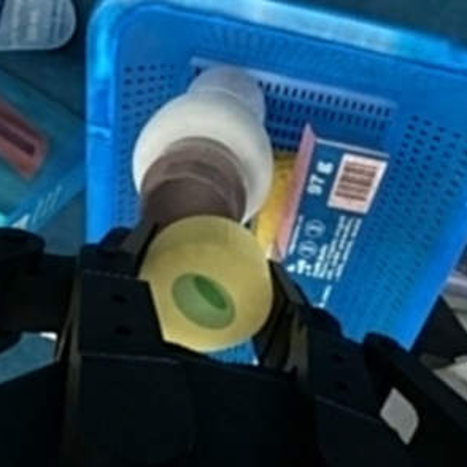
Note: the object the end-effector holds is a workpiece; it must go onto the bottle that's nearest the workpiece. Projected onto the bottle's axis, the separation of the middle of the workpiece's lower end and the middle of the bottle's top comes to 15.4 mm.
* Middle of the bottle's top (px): [187, 218]
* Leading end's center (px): [207, 268]
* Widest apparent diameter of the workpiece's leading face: 121 px
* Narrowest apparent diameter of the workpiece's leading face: 102 px
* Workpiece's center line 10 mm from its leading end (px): [205, 286]
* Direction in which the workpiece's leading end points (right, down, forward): [-0.04, -0.46, 0.89]
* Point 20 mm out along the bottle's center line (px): [177, 247]
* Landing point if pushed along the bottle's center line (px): [212, 245]
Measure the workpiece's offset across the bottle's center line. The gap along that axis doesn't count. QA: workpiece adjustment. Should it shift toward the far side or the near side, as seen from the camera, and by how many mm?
Near side, 8.1 mm
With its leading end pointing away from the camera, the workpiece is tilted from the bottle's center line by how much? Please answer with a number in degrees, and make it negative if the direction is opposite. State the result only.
1.4
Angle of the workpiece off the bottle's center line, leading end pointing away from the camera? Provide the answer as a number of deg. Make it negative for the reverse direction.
1.4
